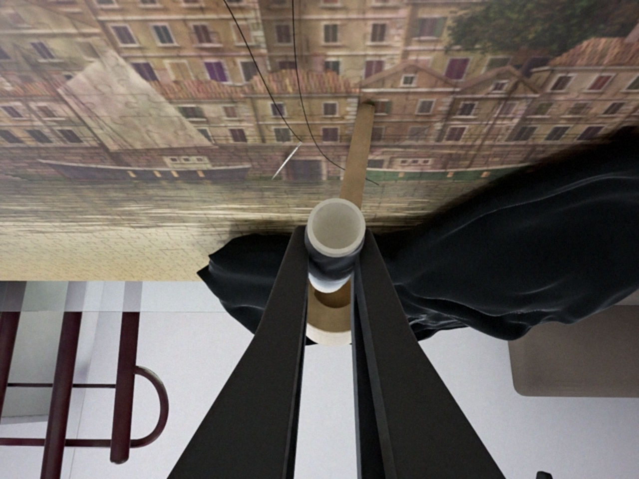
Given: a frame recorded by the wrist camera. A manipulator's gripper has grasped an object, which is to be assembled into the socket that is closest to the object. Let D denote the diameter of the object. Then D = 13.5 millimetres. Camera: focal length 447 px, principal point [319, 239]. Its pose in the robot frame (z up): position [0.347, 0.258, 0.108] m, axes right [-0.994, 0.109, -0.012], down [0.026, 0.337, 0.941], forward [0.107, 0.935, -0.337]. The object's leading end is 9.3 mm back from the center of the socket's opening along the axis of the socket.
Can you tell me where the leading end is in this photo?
[327, 274]
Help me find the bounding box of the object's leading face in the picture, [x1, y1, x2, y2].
[309, 256, 345, 292]
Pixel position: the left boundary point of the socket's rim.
[311, 284]
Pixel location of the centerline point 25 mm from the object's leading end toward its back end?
[330, 256]
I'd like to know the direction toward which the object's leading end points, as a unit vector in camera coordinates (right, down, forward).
[-0.02, 0.26, 0.97]
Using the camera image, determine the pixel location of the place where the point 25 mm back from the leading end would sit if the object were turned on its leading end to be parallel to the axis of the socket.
[327, 248]
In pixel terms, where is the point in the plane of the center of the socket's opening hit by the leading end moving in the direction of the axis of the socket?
[327, 281]
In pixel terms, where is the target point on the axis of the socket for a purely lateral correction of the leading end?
[336, 277]
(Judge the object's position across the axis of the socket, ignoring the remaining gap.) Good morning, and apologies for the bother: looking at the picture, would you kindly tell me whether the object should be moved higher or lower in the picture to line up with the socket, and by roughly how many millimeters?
Lower, by 1.1 mm
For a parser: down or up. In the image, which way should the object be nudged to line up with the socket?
down
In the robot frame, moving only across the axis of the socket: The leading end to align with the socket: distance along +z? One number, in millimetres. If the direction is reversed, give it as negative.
1.1
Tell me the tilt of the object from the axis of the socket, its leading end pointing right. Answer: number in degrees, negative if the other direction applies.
-1.8
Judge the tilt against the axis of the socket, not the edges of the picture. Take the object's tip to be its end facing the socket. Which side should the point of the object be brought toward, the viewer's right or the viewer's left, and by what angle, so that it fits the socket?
The viewer's right, 1.8°
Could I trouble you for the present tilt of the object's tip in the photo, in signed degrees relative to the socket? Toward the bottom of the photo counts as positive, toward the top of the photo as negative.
-4.6°
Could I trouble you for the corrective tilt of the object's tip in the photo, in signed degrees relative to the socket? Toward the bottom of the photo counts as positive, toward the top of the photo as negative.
+4.6°
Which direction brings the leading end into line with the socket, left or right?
Right
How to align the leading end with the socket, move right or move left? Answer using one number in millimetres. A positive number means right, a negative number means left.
2.7
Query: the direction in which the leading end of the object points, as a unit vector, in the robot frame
[0.13, 0.99, -0.08]
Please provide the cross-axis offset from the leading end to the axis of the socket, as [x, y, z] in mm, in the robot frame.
[-2.7, 0.3, 1.1]
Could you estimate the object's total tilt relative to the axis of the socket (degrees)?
4.9
